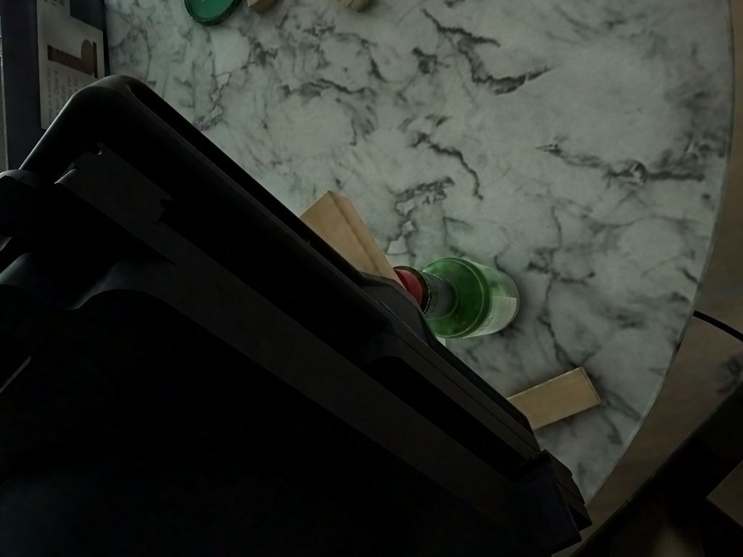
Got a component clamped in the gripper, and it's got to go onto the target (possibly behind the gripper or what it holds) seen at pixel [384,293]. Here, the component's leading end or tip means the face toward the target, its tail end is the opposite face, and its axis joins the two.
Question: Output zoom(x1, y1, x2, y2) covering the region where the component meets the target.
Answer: zoom(240, 170, 500, 430)
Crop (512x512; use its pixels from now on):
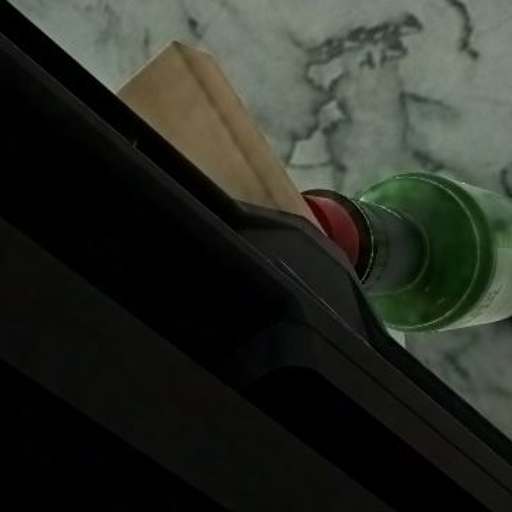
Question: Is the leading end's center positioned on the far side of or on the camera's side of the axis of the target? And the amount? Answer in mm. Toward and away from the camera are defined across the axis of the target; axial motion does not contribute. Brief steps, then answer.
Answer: Leading end at (260, 245), target at (284, 243)
Gap along the axis ≈ 26.0 mm
Pushed straight on, it lands at (316, 248)
Its miss has a component of 32.6 px towards the camera
Scale that way ≈ 4.2 px/mm
Offset = 32.6 / 4.2 = 7.8 mm
So: Camera's side, 7.8 mm
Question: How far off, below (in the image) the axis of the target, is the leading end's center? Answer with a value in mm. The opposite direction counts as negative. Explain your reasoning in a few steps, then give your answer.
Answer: Leading end at (260, 245), target at (284, 243)
Gap along the axis ≈ 26.0 mm
Pushed straight on, it lands at (316, 248)
Its miss has a component of 3.0 px down in the image
Scale that way ≈ 4.62 px/mm
Offset = 3.0 / 4.62 = 0.6 mm
So: +0.6
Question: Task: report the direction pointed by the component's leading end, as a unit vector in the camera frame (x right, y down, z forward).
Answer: [0.45, 0.05, 0.89]
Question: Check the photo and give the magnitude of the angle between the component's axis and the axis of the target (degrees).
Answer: 1°
